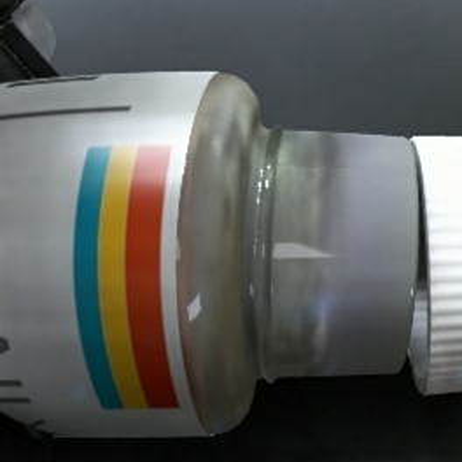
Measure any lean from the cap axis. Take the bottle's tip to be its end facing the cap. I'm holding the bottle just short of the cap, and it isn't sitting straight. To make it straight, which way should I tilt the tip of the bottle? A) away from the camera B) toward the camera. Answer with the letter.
B
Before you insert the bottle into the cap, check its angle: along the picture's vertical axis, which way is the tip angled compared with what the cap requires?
Down
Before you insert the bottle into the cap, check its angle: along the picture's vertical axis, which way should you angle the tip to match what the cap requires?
Up
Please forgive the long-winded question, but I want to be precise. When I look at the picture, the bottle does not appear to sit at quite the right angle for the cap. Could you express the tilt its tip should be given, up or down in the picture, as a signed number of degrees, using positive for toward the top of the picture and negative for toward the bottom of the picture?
+4°
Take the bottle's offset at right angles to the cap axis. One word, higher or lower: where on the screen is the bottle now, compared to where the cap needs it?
higher
